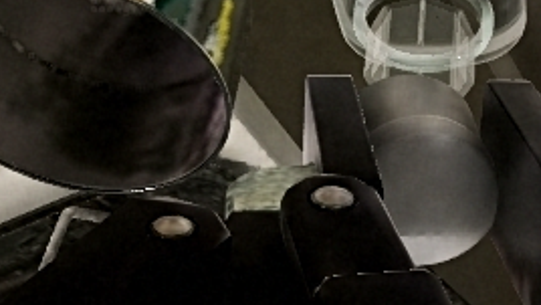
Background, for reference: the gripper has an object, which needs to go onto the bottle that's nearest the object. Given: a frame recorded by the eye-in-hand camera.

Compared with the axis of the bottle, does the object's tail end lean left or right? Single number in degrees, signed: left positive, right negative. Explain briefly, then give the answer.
Leading end at (403, 136)
10 mm back along its center line: (413, 170)
If it were straight, that would be at (399, 186)
The difference has a component of 13.1 px right
At about 6.54 px/mm, that's 13.1 / 6.54 = 2.0 mm
Its tail end leans asin(2.0 / 10) = 12° that way, so its leading end points left
Answer: -12
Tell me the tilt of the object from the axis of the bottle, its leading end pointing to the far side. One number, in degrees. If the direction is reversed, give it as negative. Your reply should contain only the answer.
20
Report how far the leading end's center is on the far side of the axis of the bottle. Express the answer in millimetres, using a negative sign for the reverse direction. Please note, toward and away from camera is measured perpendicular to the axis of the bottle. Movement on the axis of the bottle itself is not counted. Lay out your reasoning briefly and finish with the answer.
Leading end at (403, 136), bottle at (418, 79)
Gap along the axis ≈ 10.0 mm
Pushed straight on, it lands at (407, 90)
Its miss has a component of 11.3 px to the far side
Scale that way ≈ 4.0 px/mm
Offset = 11.3 / 4.0 = 2.8 mm
Answer: 2.8
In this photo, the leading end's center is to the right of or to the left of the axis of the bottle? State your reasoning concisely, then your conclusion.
Leading end at (403, 136), bottle at (418, 79)
Gap along the axis ≈ 10.0 mm
Pushed straight on, it lands at (407, 90)
Its miss has a component of 10.1 px left
Scale that way ≈ 6.04 px/mm
Offset = 10.1 / 6.04 = 1.7 mm
Answer: left
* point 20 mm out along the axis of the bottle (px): (411, 176)
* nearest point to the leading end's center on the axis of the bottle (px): (414, 126)
